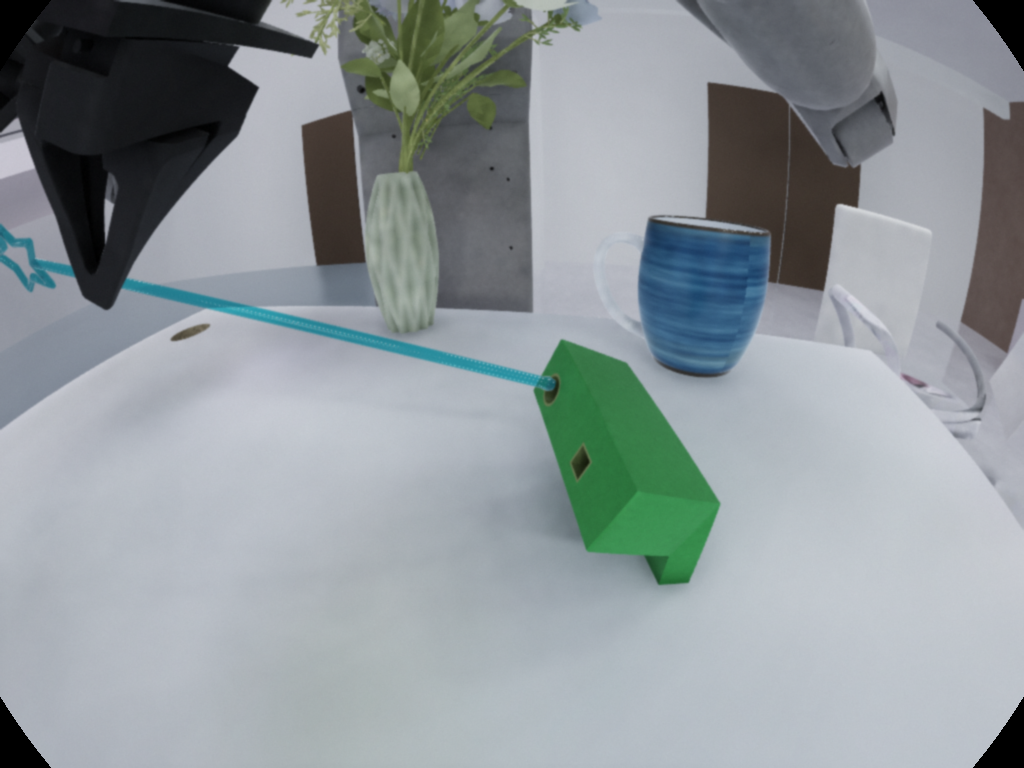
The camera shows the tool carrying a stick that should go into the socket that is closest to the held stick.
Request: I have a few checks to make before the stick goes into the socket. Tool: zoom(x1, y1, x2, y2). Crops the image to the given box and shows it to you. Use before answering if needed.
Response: zoom(470, 320, 590, 440)
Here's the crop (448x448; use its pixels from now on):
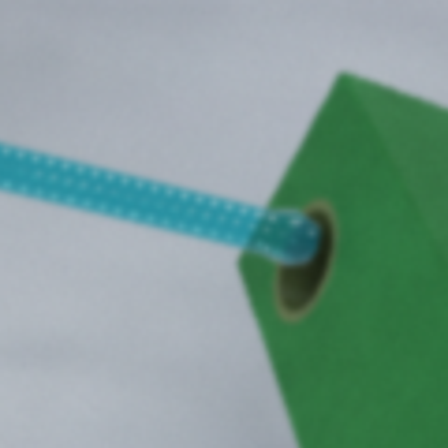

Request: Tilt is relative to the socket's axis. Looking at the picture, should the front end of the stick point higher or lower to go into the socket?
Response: lower

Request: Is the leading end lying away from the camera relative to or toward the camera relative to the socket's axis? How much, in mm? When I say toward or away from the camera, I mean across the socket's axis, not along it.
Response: 2.7 mm toward
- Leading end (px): [315, 243]
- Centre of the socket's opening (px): [305, 260]
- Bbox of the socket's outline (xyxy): [279, 209, 332, 311]
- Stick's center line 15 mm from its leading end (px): [163, 206]
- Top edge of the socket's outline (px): [320, 209]
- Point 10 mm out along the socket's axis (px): [209, 232]
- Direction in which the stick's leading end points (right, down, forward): [0.92, 0.22, 0.31]
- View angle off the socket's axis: 65°

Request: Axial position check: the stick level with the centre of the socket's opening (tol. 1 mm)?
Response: Yes
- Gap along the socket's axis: 0.8 mm
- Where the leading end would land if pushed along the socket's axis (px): [322, 245]
